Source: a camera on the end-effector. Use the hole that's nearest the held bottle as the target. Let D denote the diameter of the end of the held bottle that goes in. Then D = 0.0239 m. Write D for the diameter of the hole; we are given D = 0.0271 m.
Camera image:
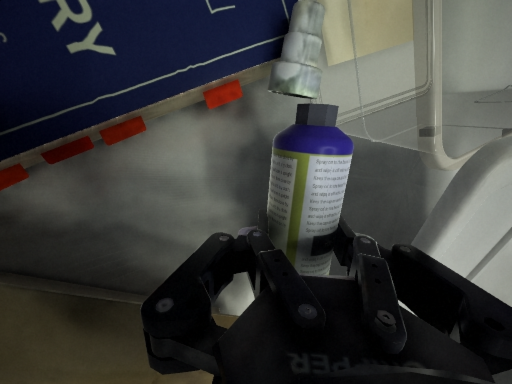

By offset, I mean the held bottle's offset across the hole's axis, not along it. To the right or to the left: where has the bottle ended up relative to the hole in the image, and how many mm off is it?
To the right, 16.6 mm

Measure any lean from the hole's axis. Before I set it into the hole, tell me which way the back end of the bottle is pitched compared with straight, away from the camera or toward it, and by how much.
Toward the camera by 4°

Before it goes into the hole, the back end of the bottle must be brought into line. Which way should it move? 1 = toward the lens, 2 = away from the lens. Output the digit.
2

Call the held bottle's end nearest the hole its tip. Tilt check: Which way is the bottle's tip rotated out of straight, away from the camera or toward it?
The tip is rotated 4° away from the camera.

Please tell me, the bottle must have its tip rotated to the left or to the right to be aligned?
To the right.
